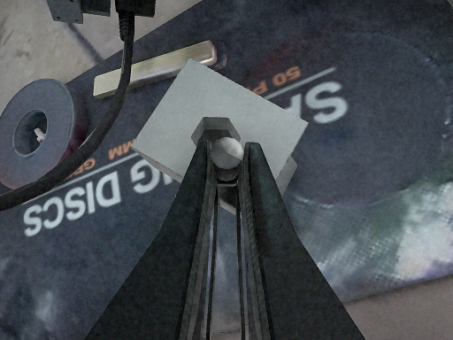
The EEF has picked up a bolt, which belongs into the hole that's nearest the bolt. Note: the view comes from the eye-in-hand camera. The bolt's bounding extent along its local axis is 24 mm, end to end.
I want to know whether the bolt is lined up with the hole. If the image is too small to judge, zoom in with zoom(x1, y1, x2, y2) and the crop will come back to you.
zoom(140, 70, 350, 280)
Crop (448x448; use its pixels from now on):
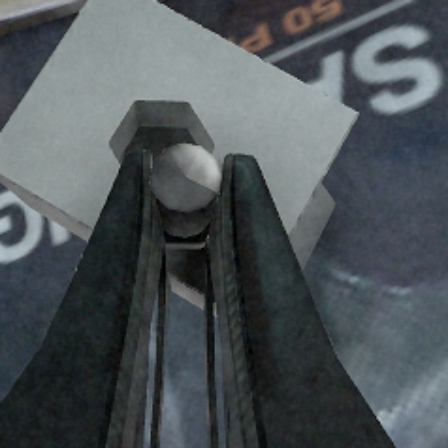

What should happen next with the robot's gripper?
Shift the bolt 3.4 mm left and 12.2 mm up in the image. Then push it straight in.
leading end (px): [182, 216]
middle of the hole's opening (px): [161, 144]
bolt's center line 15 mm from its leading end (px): [185, 194]
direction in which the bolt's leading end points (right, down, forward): [-0.02, 0.20, 0.98]
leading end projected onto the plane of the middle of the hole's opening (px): [182, 219]
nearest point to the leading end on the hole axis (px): [161, 140]
